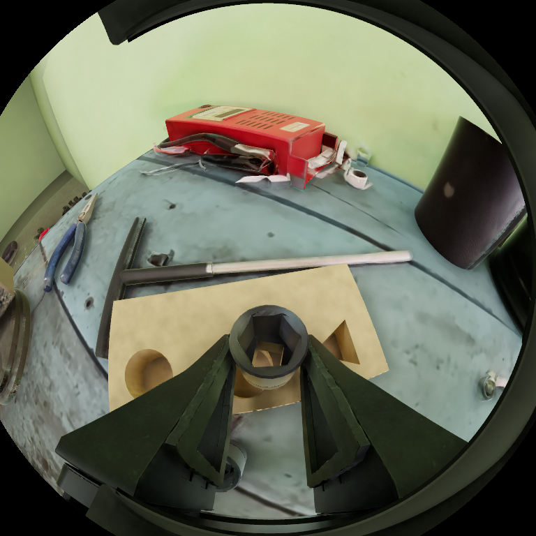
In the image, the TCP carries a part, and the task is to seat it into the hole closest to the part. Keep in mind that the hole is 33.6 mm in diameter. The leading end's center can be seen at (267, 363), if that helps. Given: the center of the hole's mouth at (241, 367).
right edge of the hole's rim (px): (273, 368)
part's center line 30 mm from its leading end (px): (268, 345)
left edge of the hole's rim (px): (210, 366)
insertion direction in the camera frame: [-0.01, 0.56, 0.83]
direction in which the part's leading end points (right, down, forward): [-0.01, 0.63, 0.78]
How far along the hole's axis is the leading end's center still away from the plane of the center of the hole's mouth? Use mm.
Hard to tell from nearly end-on: about 2 to 14 mm. A side view would settle it.
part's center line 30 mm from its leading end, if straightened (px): (268, 352)
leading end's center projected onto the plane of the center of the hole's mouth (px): (267, 364)
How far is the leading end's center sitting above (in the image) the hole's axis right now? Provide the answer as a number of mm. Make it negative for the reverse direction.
2.4
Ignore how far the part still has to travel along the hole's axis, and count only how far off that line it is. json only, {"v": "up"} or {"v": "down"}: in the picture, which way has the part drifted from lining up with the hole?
{"v": "up"}
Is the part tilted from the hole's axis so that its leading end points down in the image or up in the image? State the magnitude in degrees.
down, 5°
